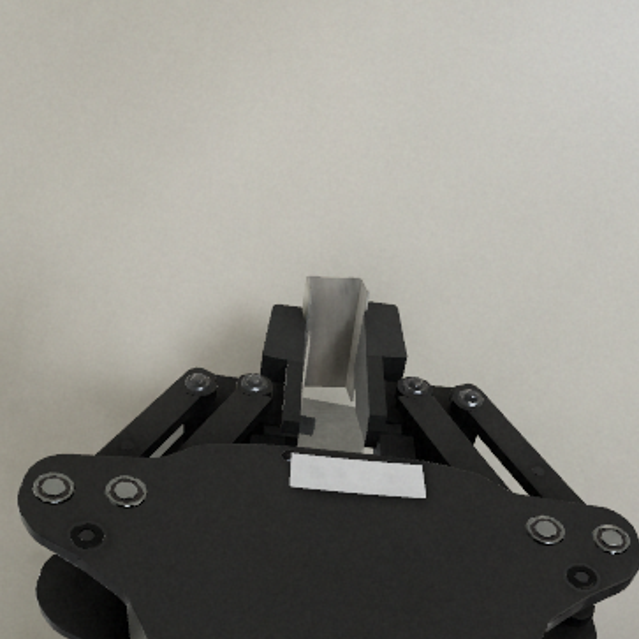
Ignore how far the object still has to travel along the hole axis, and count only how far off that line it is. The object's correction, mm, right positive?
-7.4 mm
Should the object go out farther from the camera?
Yes
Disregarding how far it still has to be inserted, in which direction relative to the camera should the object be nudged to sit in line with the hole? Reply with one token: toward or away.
away
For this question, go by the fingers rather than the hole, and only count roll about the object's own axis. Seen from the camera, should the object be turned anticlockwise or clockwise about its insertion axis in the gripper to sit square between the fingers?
Clockwise
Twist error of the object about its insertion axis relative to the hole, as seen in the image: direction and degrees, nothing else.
counterclockwise 18.7°
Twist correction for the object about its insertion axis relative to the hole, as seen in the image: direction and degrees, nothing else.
clockwise 18.7°
